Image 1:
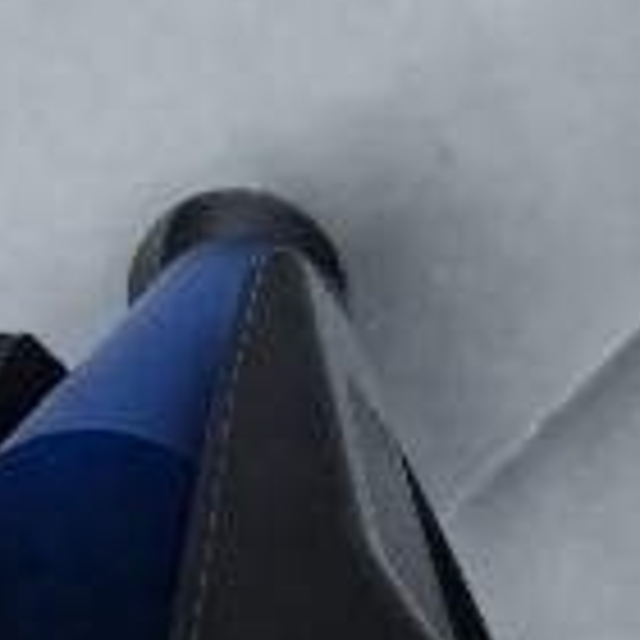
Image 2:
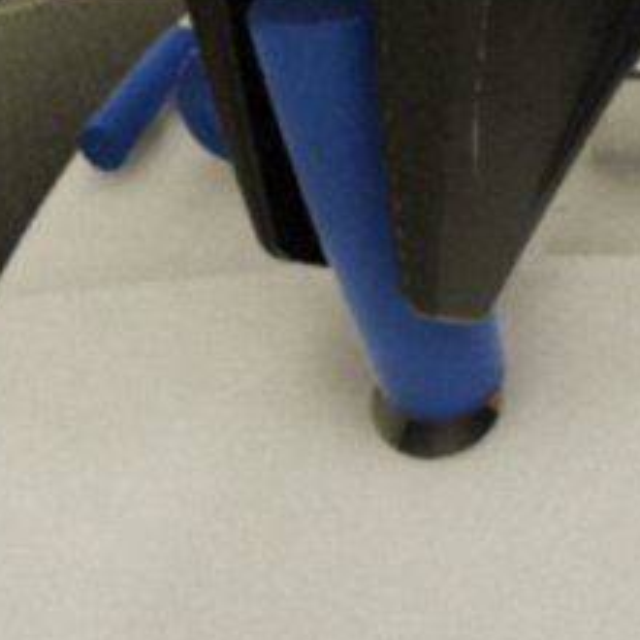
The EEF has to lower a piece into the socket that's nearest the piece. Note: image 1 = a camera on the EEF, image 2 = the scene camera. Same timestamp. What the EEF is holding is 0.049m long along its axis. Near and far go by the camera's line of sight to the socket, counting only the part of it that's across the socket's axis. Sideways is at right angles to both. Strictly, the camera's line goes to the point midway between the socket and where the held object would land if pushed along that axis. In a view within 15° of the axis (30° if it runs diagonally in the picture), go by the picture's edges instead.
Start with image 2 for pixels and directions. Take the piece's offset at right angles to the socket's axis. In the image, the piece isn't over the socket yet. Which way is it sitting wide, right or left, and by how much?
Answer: Right, 1.9 mm

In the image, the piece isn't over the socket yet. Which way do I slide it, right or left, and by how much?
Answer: Left, 1.9 mm

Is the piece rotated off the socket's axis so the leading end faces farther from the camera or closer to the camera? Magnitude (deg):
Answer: 0 degrees

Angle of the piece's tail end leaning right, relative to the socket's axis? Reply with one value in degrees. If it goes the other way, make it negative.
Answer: 1

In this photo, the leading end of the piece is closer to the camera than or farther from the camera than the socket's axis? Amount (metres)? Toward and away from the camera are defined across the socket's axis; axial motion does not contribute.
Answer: 0.0021 m farther
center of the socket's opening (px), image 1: (236, 298)
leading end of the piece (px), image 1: (247, 337)
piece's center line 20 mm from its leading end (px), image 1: (201, 415)
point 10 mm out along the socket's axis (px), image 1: (215, 327)
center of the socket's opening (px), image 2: (435, 397)
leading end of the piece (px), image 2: (442, 369)
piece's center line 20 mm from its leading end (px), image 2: (412, 255)
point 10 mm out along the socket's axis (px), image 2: (419, 350)
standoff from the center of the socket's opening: 0.0024 m
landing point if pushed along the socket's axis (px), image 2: (445, 380)
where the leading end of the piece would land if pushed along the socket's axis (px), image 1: (251, 330)

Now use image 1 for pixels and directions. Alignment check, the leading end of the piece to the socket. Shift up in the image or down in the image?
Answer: up
